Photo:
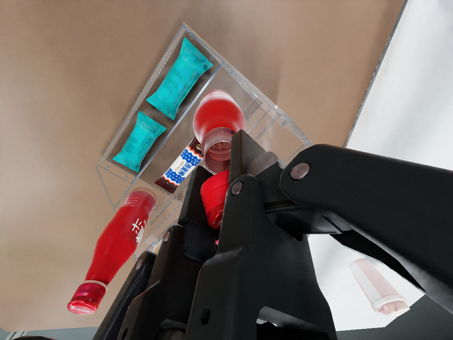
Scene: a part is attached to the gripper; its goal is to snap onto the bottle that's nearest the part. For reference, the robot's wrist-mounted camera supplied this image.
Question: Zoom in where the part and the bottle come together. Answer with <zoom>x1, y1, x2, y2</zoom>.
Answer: <zoom>170, 140, 270, 240</zoom>
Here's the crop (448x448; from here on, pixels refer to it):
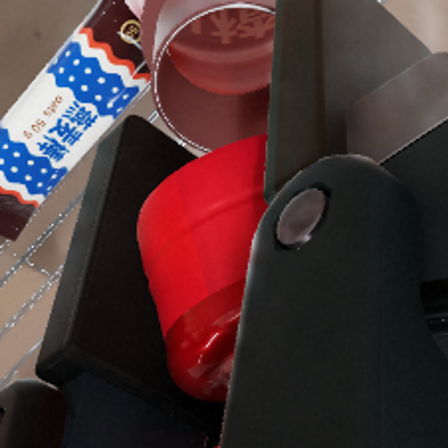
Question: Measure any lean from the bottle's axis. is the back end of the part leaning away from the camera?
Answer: yes
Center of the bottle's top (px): (238, 84)
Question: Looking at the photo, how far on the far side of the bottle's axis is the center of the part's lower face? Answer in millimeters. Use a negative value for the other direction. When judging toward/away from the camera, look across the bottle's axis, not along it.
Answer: 4.1
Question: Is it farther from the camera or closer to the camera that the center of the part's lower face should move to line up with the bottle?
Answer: Closer
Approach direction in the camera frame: [-0.07, -0.50, 0.87]
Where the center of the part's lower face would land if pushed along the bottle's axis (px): (245, 110)
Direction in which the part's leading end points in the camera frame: [-0.28, -0.82, 0.50]
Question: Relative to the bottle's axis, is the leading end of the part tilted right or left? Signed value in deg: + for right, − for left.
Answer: -9.9
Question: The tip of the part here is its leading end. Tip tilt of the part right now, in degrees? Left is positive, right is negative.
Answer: +9.9°
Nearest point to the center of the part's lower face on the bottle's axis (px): (248, 169)
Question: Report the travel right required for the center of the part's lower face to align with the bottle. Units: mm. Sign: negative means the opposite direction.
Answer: -0.6
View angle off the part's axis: 64.3 degrees
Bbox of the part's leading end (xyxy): [134, 126, 373, 255]
